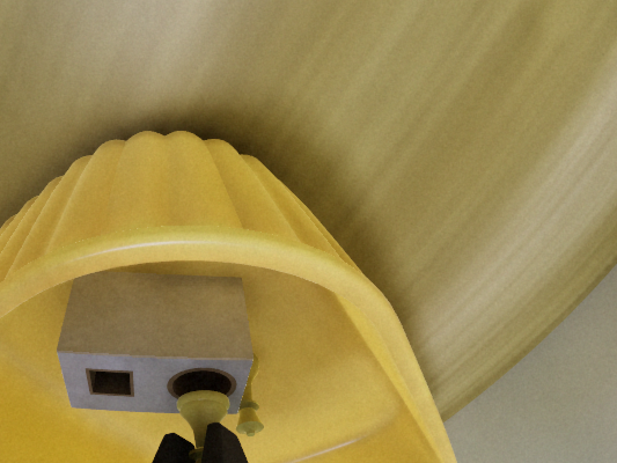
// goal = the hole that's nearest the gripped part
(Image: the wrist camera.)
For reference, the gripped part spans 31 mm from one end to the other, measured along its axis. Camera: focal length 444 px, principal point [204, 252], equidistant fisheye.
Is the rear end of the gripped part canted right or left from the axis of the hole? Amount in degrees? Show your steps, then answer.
Leading end at [203, 401]
10 mm back along its center line: [204, 429]
If it were straight, that would be at [204, 428]
The difference has a component of 0.0 px right
At about 3.22 px/mm, that's 0.0 / 3.22 = 0.0 mm
Its rear end leans asin(0.0 / 10) = 0° that way
Answer: 0 degrees
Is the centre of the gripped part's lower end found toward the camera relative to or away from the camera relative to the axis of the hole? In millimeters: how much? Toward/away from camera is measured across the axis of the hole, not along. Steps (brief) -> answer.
Leading end at [203, 401], hole at [201, 386]
Gap along the axis ≈ 2.9 mm
Pushed straight in, it lands at [202, 394]
Its miss has a component of 7.2 px away from the camera
Scale that way ≈ 1.66 px/mm
Offset = 7.2 / 1.66 = 4.3 mm
Answer: Away, 4.3 mm
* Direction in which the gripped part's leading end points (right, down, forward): [-0.05, -0.70, 0.72]
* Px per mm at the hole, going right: 3.1
